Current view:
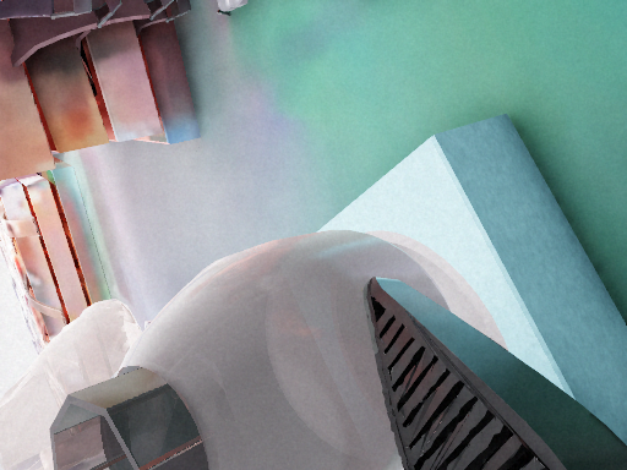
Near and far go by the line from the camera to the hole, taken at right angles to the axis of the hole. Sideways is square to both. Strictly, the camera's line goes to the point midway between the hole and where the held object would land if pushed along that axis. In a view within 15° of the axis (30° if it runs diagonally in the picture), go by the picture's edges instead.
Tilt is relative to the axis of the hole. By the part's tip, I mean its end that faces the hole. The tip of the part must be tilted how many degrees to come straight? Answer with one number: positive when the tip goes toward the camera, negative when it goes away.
+23°
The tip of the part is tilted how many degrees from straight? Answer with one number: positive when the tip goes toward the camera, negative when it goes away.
-23°
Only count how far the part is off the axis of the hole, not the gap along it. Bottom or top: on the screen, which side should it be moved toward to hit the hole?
bottom
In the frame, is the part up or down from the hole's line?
It's up from the line in the frame.
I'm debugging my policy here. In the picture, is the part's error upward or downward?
Upward
